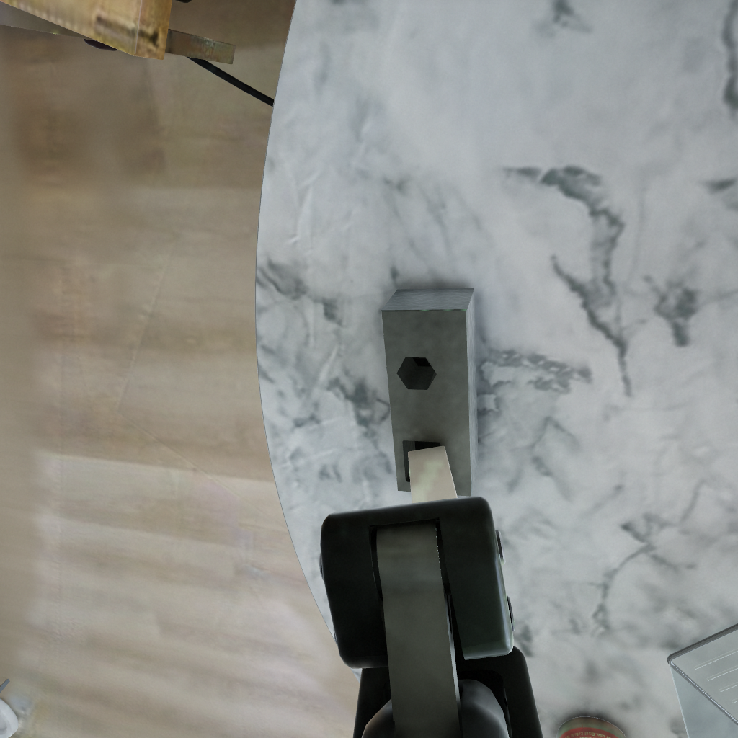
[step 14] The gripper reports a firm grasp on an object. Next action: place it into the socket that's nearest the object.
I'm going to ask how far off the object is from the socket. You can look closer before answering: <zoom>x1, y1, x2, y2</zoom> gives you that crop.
<zoom>360, 420, 480, 540</zoom>
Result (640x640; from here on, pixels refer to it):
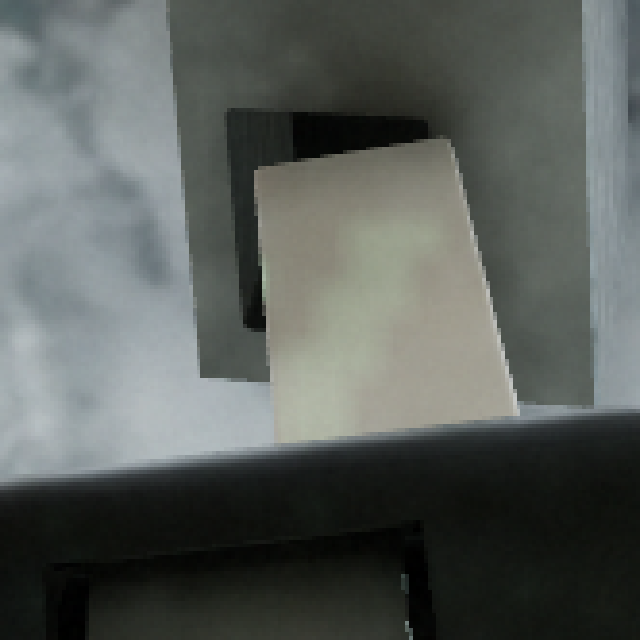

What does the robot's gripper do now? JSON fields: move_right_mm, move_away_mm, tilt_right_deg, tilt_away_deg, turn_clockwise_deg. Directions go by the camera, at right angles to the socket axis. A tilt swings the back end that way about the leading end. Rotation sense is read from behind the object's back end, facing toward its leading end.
{"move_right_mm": -4.6, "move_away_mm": 0.0, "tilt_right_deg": -9, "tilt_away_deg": 15, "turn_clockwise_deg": 7}

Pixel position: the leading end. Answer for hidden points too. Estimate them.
(372, 269)

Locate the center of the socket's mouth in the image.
(333, 226)

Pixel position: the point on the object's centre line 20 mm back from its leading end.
(387, 361)

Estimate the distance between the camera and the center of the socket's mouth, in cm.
28.2 cm

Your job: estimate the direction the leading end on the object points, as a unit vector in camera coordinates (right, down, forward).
[0.04, -0.21, 0.98]

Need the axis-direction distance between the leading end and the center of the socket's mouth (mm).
4.7

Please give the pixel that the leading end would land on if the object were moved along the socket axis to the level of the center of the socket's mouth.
(380, 241)
